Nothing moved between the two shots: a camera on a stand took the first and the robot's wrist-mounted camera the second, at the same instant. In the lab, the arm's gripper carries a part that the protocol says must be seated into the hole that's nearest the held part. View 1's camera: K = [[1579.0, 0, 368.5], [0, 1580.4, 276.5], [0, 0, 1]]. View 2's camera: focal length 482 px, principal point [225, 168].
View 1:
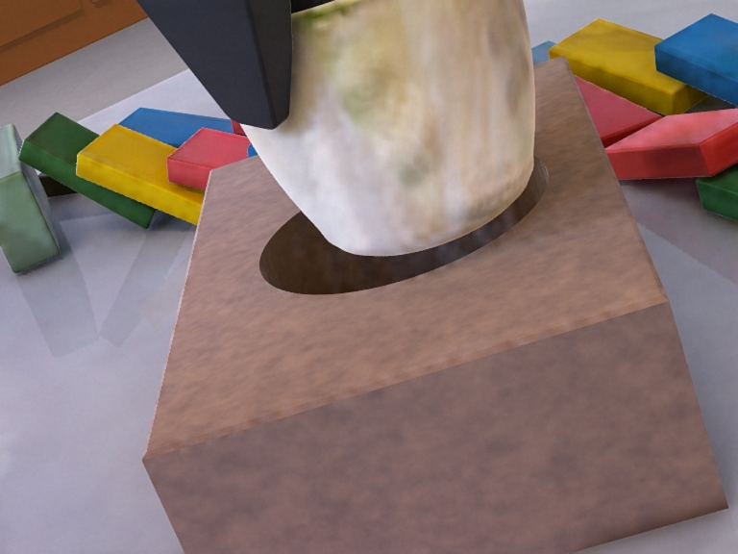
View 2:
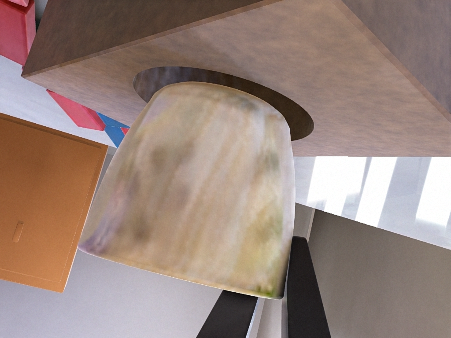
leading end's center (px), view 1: [434, 213]
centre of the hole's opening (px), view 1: [401, 216]
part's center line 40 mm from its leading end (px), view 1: [362, 14]
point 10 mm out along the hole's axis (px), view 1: [385, 170]
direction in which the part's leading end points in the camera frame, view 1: [0.33, 0.86, 0.38]
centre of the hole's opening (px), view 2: [222, 109]
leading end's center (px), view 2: [224, 104]
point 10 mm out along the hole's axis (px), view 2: [214, 139]
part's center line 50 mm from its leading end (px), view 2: [180, 272]
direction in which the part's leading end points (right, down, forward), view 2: [0.24, -0.95, 0.19]
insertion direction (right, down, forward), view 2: [0.24, -0.95, 0.20]
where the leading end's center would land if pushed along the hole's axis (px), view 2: [225, 99]
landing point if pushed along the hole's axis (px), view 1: [437, 222]
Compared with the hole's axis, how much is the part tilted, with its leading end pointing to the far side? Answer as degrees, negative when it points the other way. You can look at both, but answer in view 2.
-1
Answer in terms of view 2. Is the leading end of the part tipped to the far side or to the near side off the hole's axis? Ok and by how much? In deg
near side, 1 deg
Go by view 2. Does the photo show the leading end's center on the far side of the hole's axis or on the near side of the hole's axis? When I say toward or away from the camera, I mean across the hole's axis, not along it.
near side
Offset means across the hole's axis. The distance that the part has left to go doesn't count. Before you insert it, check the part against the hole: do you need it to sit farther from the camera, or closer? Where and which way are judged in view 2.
Farther
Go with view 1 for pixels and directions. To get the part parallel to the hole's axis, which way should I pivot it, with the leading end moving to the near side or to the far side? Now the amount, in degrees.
far side, 1 deg
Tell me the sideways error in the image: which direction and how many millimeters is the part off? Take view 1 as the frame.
Right, 6 mm
